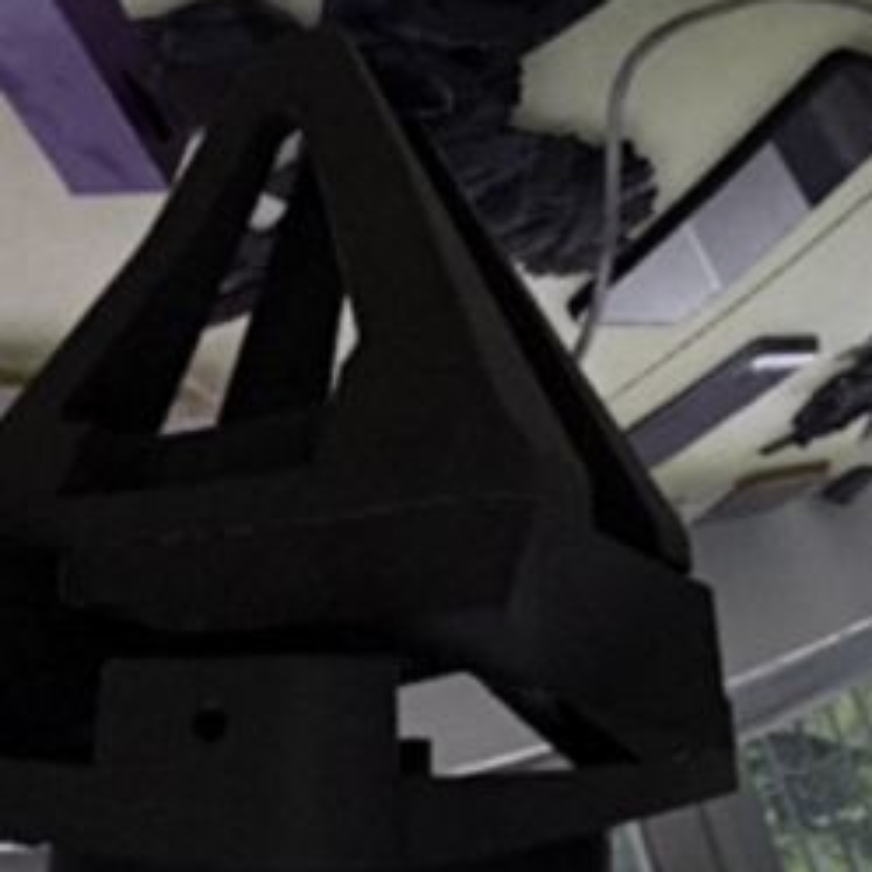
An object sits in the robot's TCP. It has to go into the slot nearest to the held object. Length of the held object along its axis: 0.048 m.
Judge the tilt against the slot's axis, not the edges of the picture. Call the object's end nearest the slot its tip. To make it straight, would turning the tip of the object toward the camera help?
Yes
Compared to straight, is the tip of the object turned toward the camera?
No
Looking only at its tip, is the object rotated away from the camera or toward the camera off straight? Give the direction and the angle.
Away from the camera, 10°
